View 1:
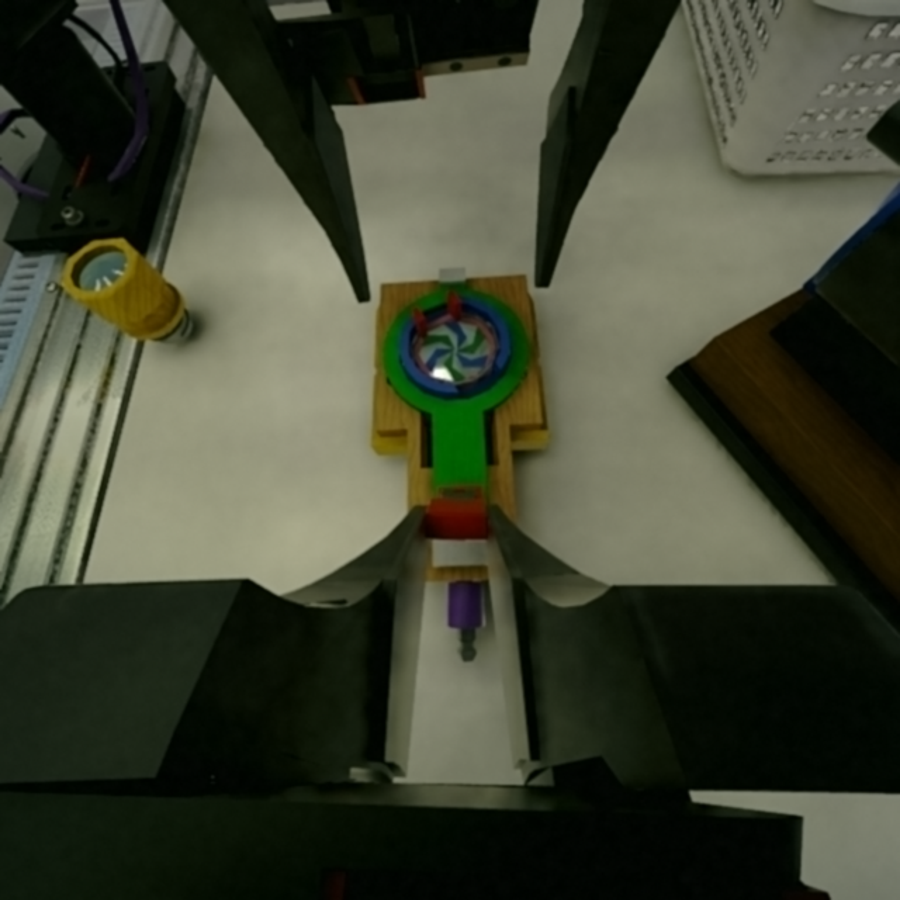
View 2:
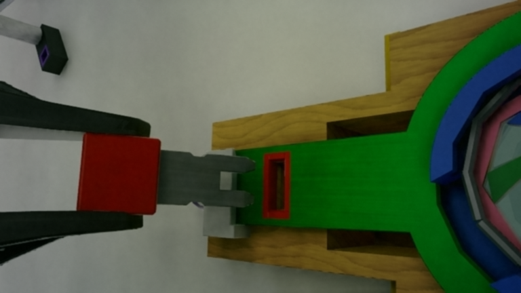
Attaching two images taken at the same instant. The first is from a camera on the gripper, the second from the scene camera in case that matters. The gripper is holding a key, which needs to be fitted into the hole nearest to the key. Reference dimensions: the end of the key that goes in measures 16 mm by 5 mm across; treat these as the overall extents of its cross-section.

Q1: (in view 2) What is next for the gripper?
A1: Tilt the key's tail end 2° toward the top of the picture and 25° to the near side, pivoting on its leading end. Turn it 3° counterclockwise, as seen from its tail end. Then guide it straight in.
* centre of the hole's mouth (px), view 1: x=460, y=497
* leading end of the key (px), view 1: x=459, y=491
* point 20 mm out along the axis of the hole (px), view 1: x=459, y=488
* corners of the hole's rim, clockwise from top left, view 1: x=443, y=491, x=477, y=490, x=478, y=502, x=443, y=504
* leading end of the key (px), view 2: x=253, y=182
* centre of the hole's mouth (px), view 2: x=276, y=185
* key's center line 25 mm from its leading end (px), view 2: x=177, y=178
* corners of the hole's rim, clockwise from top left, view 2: x=269, y=160, x=284, y=159, x=283, y=210, x=268, y=210
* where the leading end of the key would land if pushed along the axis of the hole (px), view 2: x=277, y=184
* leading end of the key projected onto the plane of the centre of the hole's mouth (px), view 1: x=460, y=496
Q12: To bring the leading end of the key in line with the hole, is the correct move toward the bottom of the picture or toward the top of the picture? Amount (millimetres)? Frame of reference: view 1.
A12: 0.3 mm down
